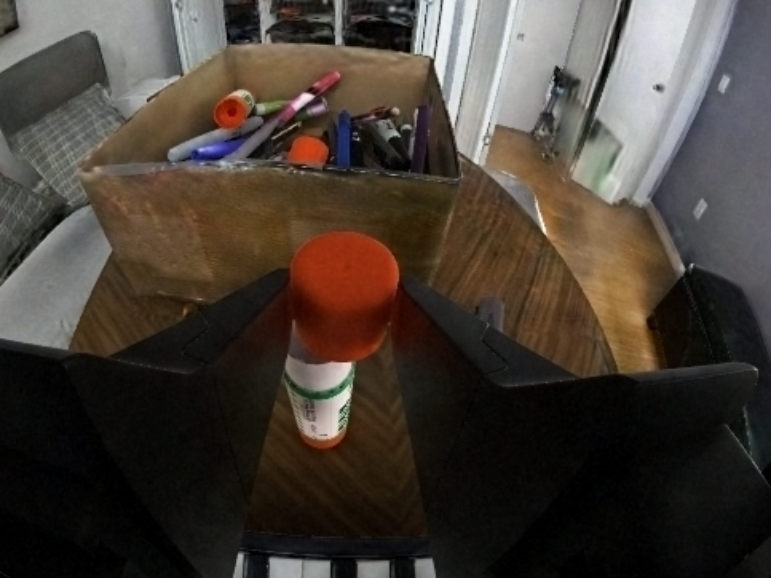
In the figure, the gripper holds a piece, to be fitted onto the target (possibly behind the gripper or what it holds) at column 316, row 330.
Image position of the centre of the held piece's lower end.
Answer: (341, 321)
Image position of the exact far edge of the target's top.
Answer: (317, 299)
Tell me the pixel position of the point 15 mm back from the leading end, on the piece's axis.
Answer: (343, 288)
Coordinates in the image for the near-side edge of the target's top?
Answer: (315, 365)
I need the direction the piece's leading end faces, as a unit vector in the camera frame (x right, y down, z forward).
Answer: [-0.06, 0.60, 0.80]
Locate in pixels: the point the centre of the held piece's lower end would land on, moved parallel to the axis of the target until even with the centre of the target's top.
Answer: (340, 336)
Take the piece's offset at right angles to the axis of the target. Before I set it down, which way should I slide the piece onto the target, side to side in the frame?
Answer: Left
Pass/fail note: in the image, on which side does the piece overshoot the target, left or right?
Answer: Right
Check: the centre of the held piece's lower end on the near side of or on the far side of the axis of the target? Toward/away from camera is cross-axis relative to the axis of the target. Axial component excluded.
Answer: near side
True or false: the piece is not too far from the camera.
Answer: True
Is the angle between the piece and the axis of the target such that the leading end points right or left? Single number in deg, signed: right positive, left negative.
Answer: 0
